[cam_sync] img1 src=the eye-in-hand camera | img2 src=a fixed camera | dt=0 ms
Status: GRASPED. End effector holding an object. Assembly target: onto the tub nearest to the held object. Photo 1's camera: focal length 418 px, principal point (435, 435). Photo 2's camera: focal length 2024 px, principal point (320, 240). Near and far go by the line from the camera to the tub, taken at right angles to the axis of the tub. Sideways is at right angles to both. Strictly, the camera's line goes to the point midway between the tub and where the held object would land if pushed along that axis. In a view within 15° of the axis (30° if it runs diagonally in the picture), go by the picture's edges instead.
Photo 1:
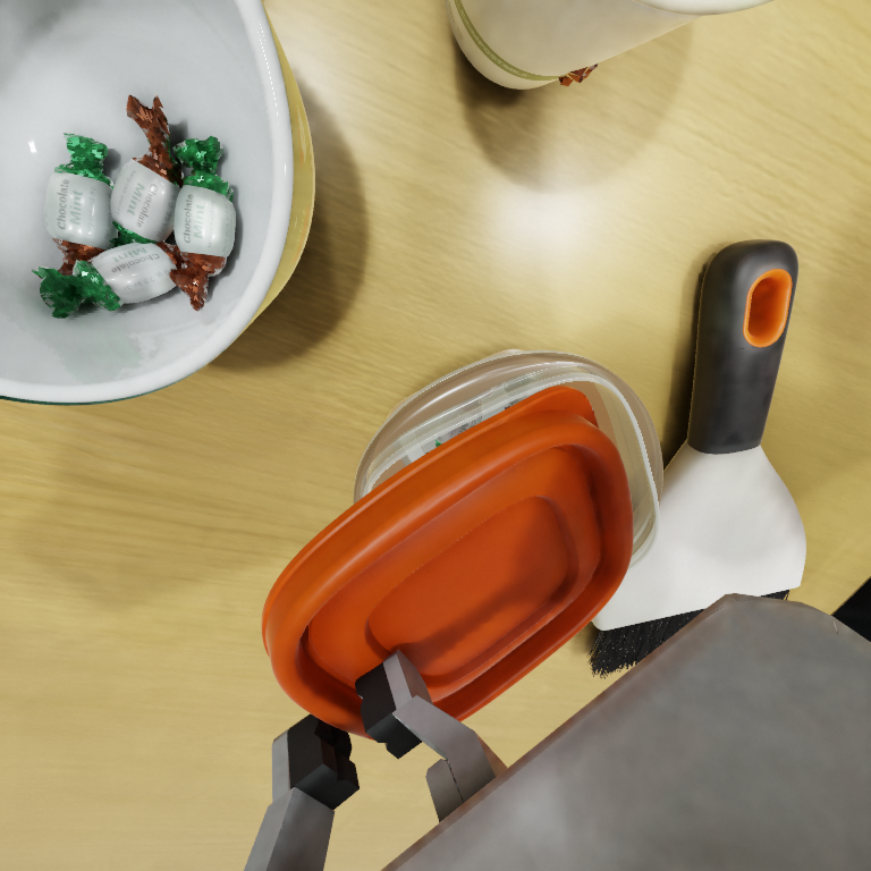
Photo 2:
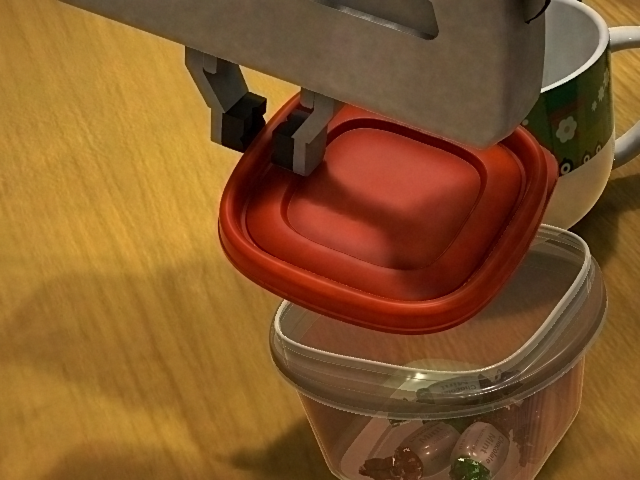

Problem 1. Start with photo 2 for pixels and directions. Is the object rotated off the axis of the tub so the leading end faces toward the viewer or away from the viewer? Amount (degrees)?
away, 18.1°

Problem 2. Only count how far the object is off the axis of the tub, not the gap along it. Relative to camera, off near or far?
Far

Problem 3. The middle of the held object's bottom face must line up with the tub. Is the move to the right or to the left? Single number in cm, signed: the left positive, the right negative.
-1.1

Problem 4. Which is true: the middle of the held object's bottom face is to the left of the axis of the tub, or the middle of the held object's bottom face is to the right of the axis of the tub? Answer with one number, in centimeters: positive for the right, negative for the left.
-1.1

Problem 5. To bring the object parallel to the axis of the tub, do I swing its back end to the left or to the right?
left
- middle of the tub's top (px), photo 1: (523, 525)
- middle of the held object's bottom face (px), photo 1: (476, 575)
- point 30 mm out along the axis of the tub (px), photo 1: (552, 586)
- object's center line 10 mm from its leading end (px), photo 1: (493, 599)
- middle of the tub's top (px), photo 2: (432, 285)
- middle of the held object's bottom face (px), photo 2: (391, 204)
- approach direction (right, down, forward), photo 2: [0.16, 0.85, 0.51]
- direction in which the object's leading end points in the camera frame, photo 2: [0.03, 0.66, 0.75]
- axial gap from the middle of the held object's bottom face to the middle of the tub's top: 2.5 cm
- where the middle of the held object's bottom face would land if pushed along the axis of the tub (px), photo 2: (400, 260)
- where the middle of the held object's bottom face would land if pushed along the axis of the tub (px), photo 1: (461, 525)
